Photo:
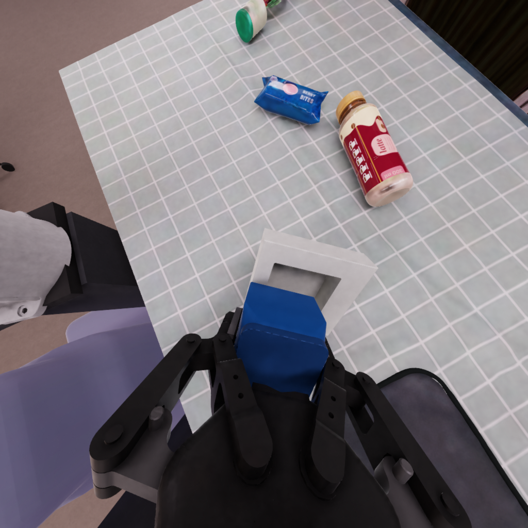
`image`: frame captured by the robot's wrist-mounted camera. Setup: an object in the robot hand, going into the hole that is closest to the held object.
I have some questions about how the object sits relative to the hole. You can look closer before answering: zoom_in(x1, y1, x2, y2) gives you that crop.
zoom_in(190, 210, 420, 440)
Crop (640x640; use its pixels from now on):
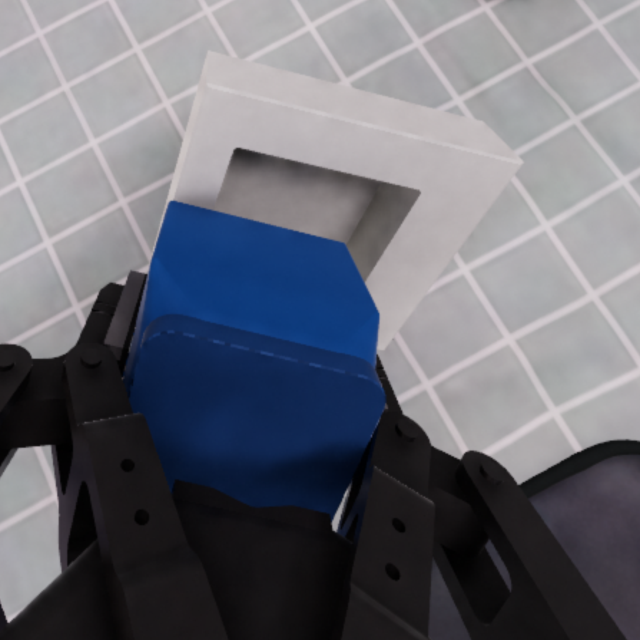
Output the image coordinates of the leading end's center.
(234, 297)
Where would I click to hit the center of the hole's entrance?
(295, 241)
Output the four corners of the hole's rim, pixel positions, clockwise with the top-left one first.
(234, 146), (422, 190), (343, 316), (186, 285)
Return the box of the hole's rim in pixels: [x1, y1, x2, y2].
[186, 146, 422, 316]
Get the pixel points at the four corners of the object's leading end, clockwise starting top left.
(169, 198), (347, 242), (292, 385), (132, 347)
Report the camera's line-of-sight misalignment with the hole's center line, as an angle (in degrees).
44 degrees
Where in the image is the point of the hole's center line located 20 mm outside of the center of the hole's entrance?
(304, 284)
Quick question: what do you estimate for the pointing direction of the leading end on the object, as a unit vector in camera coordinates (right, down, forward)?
[0.04, -0.30, 0.95]
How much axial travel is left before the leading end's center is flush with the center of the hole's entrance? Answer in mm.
11.3 mm
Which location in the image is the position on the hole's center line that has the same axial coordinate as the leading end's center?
(300, 264)
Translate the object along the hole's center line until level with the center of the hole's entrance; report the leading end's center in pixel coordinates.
(233, 274)
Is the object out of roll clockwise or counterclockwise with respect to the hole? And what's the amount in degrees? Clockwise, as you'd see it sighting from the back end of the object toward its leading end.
counterclockwise, 1 degree
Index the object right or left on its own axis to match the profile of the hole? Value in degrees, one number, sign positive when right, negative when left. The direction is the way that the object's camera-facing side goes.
1
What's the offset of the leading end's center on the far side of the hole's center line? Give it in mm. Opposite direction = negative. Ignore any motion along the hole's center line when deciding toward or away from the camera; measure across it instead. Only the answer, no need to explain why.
13.2
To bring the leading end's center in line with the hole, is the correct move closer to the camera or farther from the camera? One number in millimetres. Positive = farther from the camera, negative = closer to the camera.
-13.2
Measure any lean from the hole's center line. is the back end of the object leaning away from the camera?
no
